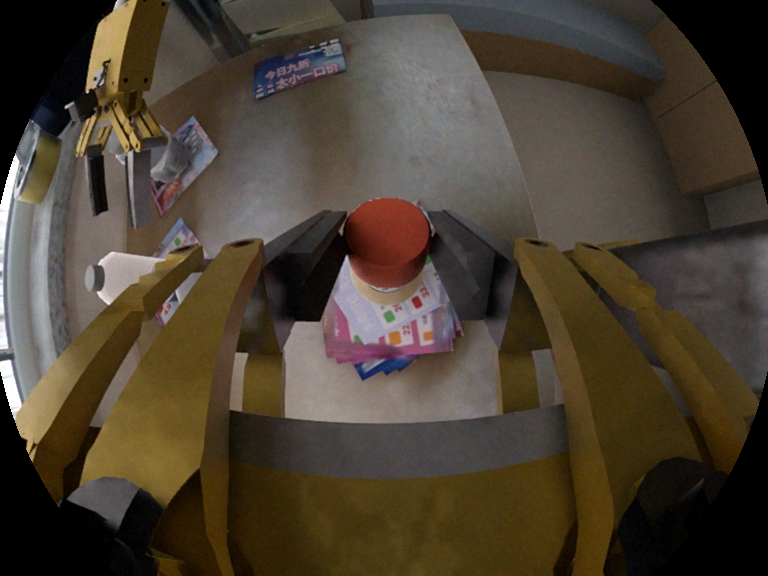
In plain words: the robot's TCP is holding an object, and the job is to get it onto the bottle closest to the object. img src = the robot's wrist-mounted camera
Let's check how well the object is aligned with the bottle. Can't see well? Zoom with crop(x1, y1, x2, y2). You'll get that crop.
crop(330, 190, 450, 310)
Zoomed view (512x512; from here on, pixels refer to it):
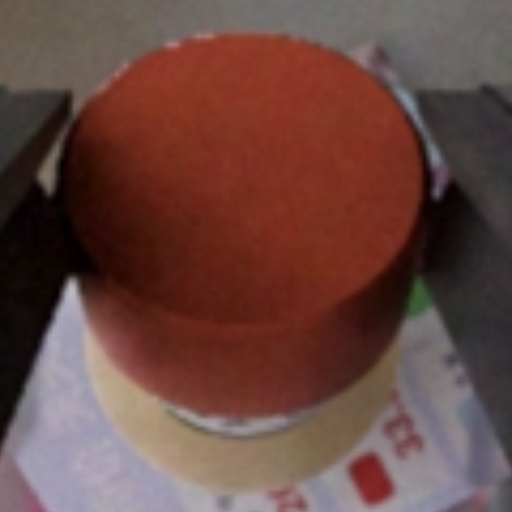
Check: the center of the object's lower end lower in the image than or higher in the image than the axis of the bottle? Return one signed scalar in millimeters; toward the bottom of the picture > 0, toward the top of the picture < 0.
-2
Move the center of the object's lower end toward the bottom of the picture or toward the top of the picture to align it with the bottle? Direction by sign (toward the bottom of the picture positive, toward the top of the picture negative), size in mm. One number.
2
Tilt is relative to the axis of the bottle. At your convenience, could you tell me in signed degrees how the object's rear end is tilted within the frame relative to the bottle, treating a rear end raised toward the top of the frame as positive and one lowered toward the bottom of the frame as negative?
+22°
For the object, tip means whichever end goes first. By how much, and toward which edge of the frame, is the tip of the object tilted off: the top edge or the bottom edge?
22° toward the bottom edge
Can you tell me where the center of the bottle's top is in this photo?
(243, 311)
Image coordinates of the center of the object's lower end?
(245, 263)
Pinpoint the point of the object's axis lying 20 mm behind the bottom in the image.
(243, 165)
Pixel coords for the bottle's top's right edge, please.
(367, 311)
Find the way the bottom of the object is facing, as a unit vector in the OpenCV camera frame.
[0.02, 0.39, 0.92]
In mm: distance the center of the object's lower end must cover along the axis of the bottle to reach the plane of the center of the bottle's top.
Can't tell exactly from nearly end-on: about 17 to 35 mm. A look from the side would help.
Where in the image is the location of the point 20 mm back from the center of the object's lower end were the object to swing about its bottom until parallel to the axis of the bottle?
(246, 236)
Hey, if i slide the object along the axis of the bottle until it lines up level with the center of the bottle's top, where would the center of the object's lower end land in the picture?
(244, 294)
